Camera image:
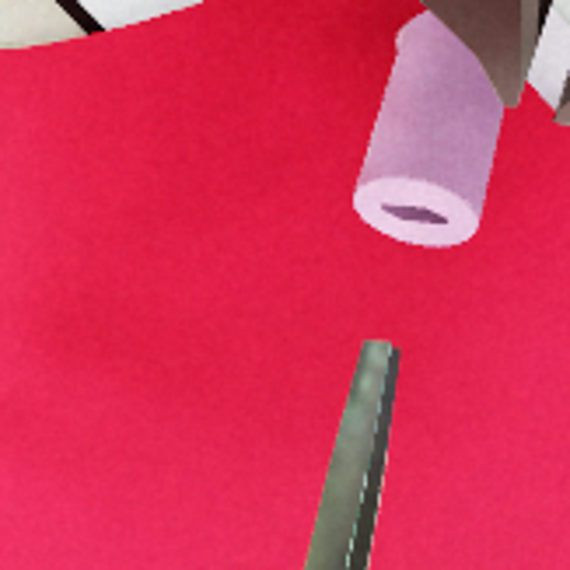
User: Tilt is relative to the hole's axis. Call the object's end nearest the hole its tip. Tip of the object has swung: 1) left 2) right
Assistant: 1
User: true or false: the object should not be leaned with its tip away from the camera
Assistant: true
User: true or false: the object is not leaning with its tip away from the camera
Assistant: false
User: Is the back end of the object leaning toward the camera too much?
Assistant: Yes
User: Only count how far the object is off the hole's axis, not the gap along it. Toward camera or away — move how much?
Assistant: 5.0 mm toward the camera.
